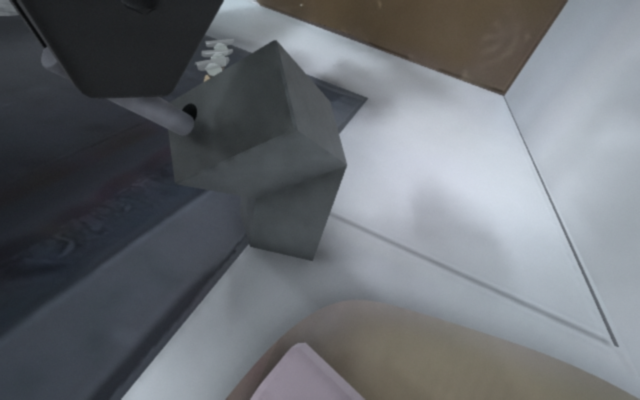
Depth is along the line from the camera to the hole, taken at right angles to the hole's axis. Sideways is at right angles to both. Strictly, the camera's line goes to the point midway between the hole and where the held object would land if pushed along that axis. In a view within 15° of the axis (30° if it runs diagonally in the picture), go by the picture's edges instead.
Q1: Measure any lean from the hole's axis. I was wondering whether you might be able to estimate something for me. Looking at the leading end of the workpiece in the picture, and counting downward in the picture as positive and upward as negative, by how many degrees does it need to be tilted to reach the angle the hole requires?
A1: -5.4°
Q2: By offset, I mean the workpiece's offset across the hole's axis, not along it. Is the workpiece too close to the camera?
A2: Yes.
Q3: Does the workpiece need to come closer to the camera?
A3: No.
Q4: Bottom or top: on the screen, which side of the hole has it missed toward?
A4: bottom
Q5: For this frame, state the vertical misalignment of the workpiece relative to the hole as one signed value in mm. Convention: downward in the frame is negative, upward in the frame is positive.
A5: -2.7 mm
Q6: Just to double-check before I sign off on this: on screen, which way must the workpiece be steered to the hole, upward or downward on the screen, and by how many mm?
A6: Upward, 2.7 mm
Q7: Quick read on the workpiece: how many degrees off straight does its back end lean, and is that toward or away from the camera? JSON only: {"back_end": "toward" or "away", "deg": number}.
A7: {"back_end": "toward", "deg": 3.7}
